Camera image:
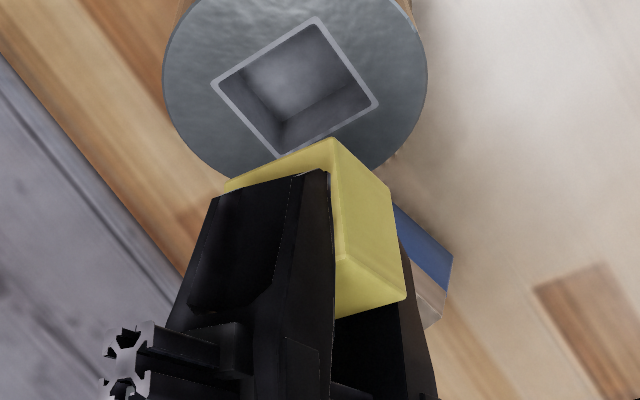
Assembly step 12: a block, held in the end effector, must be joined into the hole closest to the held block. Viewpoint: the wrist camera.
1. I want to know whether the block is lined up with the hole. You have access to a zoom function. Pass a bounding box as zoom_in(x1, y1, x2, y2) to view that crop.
zoom_in(210, 0, 550, 340)
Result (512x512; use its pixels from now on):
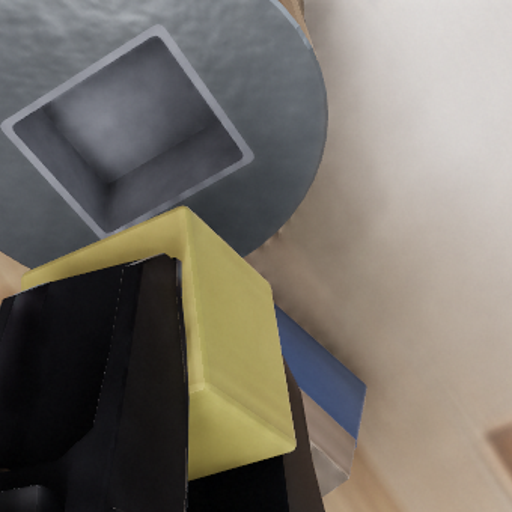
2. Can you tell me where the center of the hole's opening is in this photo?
x=129, y=142
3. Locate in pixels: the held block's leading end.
x=148, y=277
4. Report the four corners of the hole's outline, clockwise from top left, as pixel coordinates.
x=9, y=126, x=157, y=33, x=245, y=157, x=106, y=235
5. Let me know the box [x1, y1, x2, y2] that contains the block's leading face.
[17, 199, 272, 339]
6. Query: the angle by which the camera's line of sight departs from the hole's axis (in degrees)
32
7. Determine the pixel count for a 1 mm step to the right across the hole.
5.5
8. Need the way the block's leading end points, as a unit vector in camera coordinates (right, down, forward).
[-0.08, -0.86, 0.51]
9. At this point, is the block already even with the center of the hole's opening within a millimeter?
no
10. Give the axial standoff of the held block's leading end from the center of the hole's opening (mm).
37
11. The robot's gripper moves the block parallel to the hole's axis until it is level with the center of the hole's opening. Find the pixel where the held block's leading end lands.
x=141, y=145
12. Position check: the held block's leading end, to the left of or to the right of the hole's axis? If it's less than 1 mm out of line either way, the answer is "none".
right
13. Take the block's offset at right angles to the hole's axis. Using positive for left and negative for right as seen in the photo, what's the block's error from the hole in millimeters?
-2 mm
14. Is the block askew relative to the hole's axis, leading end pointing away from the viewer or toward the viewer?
toward
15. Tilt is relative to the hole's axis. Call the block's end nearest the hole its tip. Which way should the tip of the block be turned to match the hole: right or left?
Right
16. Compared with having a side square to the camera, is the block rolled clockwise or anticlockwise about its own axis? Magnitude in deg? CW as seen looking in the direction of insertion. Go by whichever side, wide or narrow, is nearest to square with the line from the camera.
30 degrees anticlockwise
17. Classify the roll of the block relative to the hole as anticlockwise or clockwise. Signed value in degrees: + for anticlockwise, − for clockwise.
0
